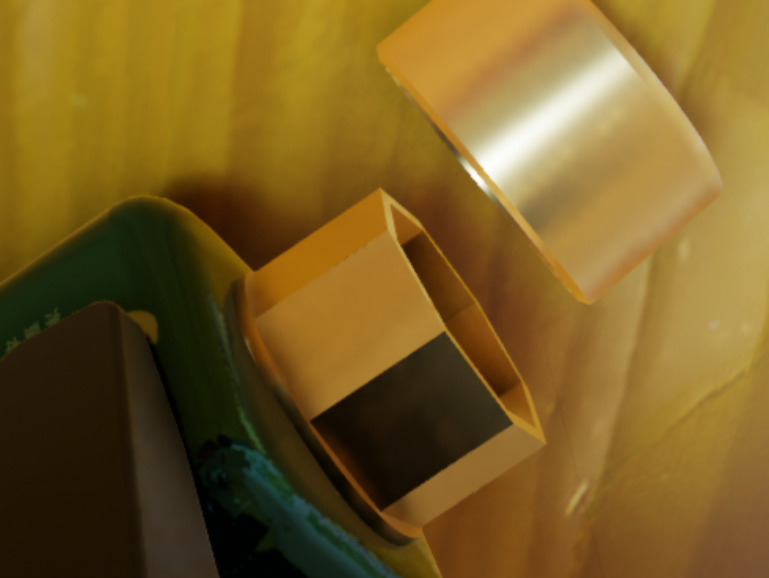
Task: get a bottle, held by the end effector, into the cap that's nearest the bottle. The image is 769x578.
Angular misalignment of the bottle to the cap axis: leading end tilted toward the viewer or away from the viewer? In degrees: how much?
5° toward
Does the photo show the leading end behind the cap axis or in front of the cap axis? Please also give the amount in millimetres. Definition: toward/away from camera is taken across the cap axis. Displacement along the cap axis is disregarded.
Can't tell exactly from this view: probably between 25.0 mm in front and 7.0 mm in front. A closer look or another angle would help.
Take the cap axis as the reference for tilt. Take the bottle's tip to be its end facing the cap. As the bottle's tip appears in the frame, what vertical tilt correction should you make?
Tip tilted up
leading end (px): [465, 312]
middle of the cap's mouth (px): [477, 178]
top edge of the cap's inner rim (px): [383, 65]
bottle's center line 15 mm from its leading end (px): [320, 411]
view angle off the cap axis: 89°
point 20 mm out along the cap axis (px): [307, 320]
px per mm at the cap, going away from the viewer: 0.4
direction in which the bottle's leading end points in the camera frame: [0.82, -0.57, -0.02]
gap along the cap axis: 8.1 mm
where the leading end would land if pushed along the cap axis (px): [539, 250]
